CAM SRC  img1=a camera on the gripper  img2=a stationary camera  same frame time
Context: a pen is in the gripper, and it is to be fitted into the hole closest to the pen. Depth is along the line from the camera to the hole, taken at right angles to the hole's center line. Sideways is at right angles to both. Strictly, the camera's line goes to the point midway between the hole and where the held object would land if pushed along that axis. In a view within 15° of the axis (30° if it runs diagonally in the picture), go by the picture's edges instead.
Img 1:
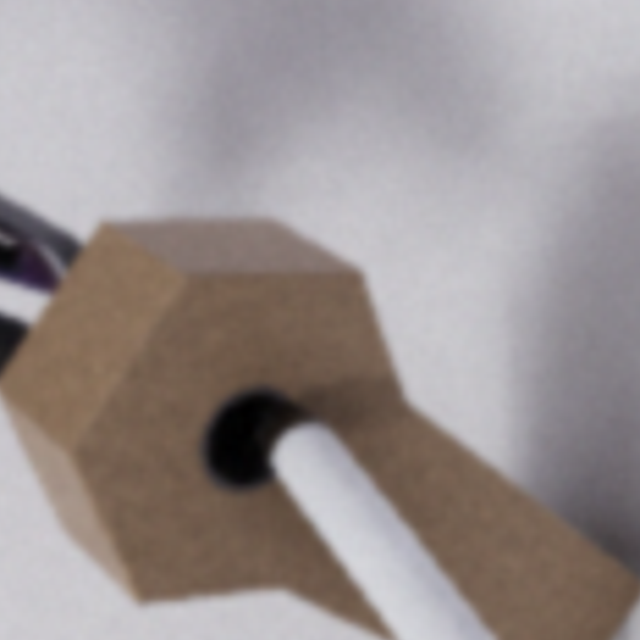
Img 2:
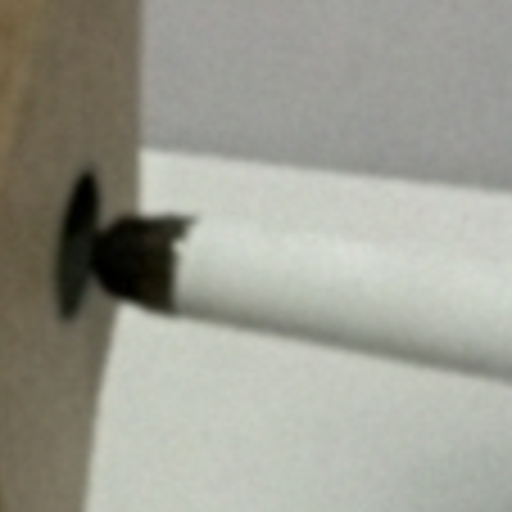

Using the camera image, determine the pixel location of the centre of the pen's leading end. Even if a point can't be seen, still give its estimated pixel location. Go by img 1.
(276, 417)
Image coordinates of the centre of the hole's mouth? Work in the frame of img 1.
(251, 439)
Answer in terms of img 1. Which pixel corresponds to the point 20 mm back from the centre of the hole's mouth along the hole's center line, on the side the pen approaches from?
(329, 500)
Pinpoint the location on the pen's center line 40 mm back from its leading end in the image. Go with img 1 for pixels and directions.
(410, 592)
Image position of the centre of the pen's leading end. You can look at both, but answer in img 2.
(95, 252)
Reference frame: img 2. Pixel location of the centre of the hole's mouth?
(79, 246)
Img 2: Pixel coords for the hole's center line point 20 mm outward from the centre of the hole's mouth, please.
(327, 281)
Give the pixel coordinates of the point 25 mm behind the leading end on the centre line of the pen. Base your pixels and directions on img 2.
(392, 305)
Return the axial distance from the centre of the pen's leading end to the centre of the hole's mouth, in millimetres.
0.4 mm
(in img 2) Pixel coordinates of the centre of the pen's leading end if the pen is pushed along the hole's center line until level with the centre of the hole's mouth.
(90, 251)
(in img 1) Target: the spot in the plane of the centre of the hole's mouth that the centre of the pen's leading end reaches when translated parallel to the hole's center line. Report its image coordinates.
(275, 416)
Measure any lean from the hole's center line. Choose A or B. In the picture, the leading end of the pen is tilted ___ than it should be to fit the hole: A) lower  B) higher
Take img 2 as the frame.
B
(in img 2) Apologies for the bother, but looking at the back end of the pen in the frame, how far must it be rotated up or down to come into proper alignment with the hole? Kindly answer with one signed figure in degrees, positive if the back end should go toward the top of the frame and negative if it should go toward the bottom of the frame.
+2°
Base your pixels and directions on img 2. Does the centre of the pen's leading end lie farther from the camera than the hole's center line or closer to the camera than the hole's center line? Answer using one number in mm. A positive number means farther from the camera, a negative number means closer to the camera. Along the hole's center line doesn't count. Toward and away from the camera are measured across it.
4.4
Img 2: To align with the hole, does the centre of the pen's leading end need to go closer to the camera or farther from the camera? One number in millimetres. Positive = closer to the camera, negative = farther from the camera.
4.4
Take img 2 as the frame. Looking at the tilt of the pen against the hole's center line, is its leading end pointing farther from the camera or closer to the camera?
Farther
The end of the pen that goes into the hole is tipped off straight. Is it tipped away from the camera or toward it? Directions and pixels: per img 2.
away
